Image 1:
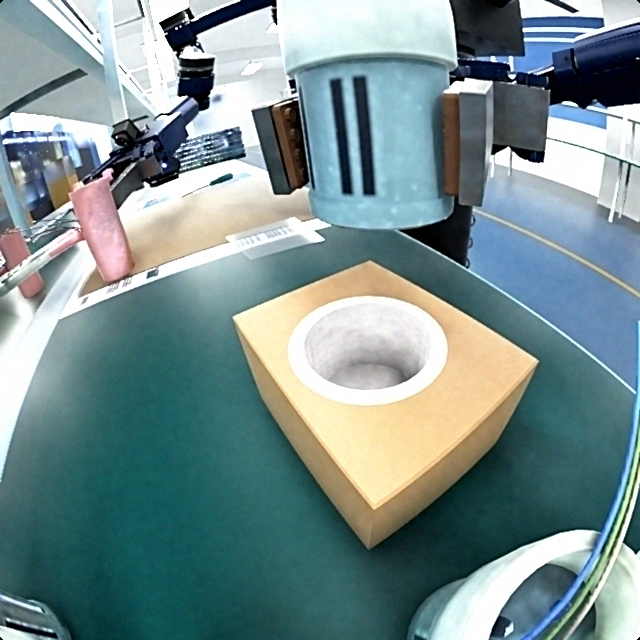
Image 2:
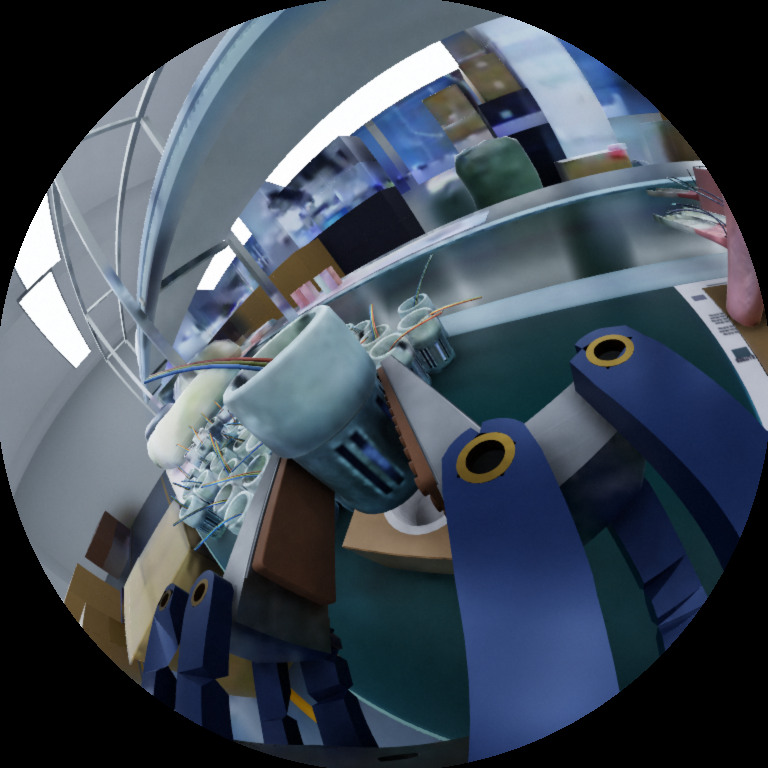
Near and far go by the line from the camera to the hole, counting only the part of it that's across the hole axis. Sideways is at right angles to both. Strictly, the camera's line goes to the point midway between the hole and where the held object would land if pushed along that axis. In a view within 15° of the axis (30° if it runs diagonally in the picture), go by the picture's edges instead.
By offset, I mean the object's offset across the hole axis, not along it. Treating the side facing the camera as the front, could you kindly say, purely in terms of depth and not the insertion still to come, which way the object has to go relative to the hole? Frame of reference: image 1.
Toward the front
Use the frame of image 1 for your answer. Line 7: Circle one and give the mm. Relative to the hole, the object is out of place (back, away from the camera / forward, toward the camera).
Back, away from the camera, 9.3 mm
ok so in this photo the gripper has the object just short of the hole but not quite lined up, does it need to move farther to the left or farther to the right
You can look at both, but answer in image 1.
farther to the left
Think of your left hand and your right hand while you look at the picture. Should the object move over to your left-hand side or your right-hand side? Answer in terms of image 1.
It should move over to the left-hand side.
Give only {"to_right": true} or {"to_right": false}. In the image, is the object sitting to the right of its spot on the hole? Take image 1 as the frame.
{"to_right": true}
